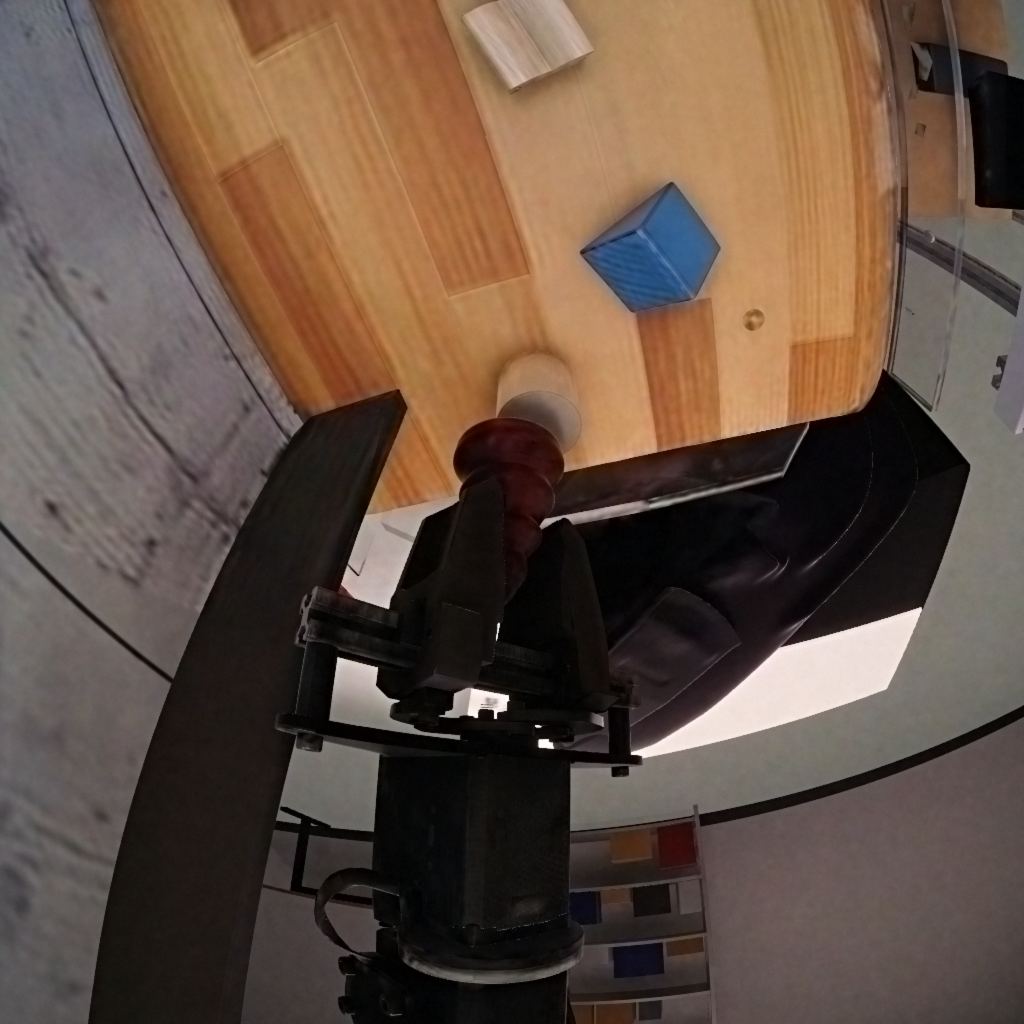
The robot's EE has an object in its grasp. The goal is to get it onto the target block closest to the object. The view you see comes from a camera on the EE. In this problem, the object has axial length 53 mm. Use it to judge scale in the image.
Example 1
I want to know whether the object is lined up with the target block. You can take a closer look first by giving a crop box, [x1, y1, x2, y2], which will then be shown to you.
[370, 360, 630, 620]
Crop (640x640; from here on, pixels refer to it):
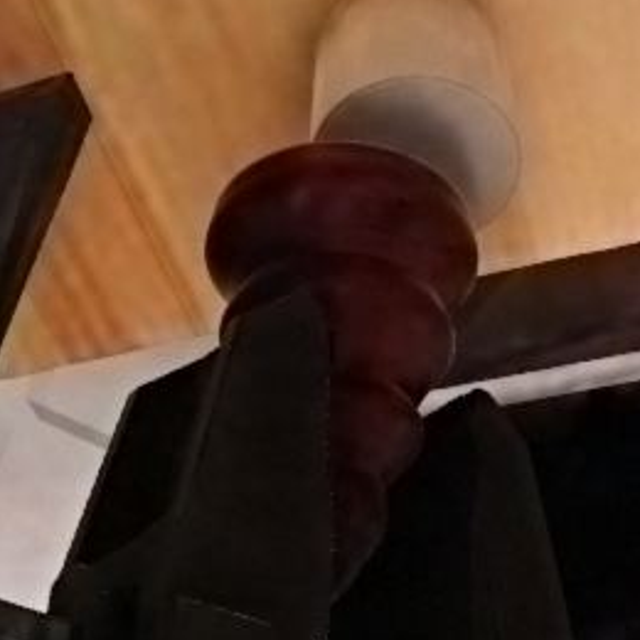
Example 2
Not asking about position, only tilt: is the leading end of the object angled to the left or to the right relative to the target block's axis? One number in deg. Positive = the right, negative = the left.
+2
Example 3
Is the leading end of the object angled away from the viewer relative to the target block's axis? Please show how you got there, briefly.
Leading end at x=344, y=210
30 mm back along its center line: x=332, y=420
If it were straight, that would be at x=339, y=377
The difference has a component of 49.5 px away from the viewer
At about 6.39 px/mm, that's 49.5 / 6.39 = 7.7 mm
Its tail end leans asin(7.7 / 30) = 15° that way, so its leading end points toward the viewer
=> No
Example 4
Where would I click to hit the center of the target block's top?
x=415, y=168
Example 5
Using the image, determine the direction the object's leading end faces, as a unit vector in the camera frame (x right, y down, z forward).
[0.04, -0.86, 0.51]
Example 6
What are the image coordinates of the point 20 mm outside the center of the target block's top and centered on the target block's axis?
x=420, y=263
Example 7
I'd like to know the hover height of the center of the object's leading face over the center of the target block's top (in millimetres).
10.4
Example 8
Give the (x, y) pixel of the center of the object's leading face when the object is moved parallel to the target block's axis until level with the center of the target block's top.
x=345, y=163
